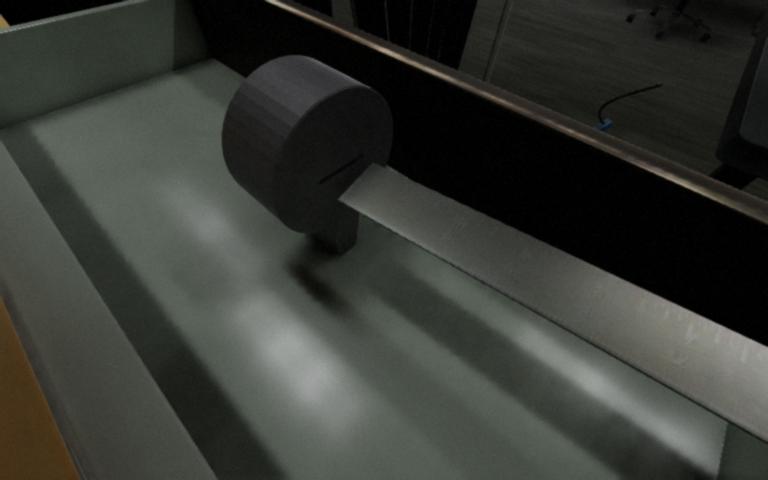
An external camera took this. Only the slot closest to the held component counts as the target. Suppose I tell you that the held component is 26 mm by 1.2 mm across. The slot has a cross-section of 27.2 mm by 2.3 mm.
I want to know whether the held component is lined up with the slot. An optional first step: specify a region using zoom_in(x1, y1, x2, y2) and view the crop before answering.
zoom_in(240, 80, 540, 380)
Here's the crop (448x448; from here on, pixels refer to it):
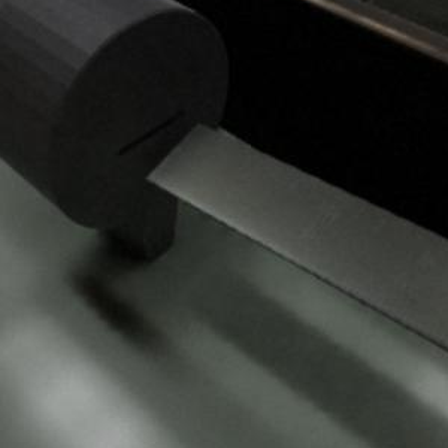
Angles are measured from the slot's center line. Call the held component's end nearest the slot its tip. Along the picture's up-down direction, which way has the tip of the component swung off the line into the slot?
Downward
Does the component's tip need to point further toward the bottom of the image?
No
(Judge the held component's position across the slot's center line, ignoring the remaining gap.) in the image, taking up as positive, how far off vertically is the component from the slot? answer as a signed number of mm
-1.0 mm
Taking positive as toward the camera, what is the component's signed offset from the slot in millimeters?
-1.9 mm
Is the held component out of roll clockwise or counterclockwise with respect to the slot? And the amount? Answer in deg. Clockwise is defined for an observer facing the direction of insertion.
counterclockwise, 11°
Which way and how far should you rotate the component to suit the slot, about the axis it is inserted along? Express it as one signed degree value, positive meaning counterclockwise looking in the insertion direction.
-11°
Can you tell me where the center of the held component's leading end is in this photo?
[172, 150]
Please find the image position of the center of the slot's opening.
[152, 132]
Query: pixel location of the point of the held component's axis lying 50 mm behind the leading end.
[316, 224]
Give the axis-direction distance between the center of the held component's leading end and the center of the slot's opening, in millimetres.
8.7 mm
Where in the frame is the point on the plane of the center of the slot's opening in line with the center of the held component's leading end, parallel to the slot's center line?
[153, 137]
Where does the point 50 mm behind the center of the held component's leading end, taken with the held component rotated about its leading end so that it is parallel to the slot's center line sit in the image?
[305, 242]
